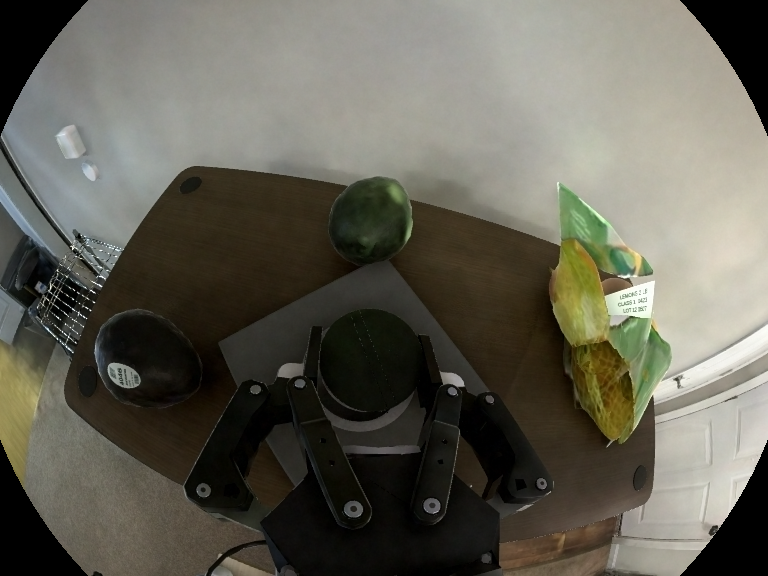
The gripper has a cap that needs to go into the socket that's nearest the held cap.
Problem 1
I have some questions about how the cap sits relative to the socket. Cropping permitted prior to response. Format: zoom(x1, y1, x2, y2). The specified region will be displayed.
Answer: zoom(280, 280, 490, 490)
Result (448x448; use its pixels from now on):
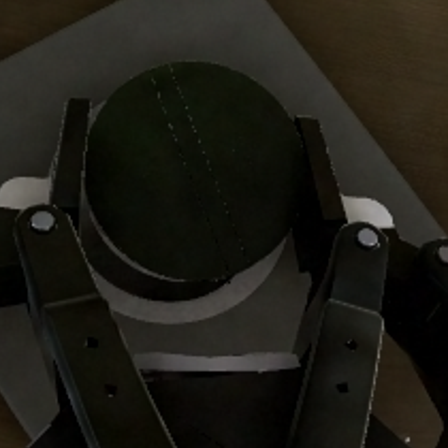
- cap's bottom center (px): (185, 181)
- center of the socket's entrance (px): (169, 199)
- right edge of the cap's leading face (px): (282, 185)
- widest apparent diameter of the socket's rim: 205 px
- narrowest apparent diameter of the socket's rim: 196 px
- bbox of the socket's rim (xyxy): [66, 104, 270, 302]
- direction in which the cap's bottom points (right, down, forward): [-0.19, 0.42, 0.89]

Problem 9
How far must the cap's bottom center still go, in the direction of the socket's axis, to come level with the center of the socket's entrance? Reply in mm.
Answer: Can't tell exactly when looking along the axis: roughly 0 to 18 mm. A look from the side would settle it.
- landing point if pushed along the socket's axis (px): (183, 186)
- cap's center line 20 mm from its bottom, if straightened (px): (192, 163)

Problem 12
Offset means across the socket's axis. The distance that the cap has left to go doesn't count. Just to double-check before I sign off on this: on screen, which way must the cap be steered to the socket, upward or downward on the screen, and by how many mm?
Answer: Downward, 4.3 mm

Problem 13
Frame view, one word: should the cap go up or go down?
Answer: down

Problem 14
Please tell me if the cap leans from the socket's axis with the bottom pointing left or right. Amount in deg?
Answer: left, 3 degrees

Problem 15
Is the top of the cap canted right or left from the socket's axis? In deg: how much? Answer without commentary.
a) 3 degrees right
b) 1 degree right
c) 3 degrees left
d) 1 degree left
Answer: a
